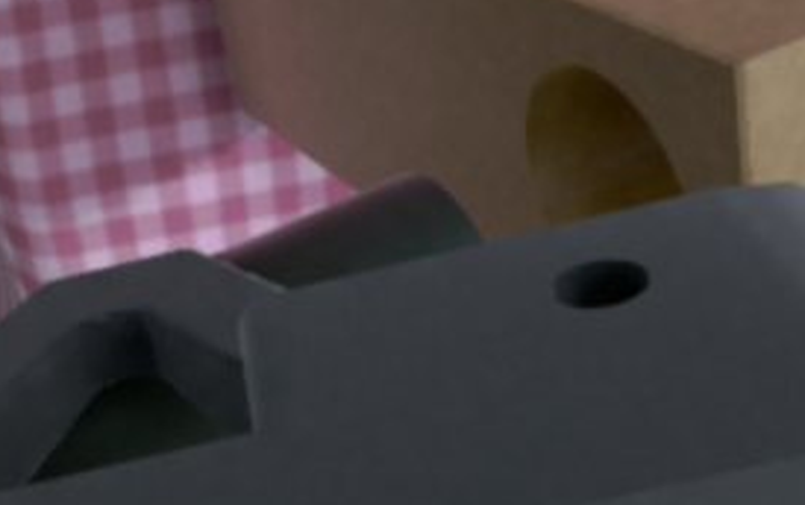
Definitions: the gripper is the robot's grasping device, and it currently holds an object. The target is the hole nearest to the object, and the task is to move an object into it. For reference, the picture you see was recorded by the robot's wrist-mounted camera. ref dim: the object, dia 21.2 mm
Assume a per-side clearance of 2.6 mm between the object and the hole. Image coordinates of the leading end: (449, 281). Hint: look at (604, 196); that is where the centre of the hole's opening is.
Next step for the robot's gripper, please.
Move the object 3.1 mm farther from the camera. Then slide it straight in.
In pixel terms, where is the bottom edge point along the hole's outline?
(661, 325)
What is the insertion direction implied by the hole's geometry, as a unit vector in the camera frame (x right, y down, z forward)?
[0.90, -0.36, 0.23]
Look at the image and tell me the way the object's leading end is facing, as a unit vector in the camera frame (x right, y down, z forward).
[0.90, -0.38, 0.23]
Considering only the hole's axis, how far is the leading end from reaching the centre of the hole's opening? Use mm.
19.0 mm
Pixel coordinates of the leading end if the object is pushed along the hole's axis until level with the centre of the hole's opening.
(627, 207)
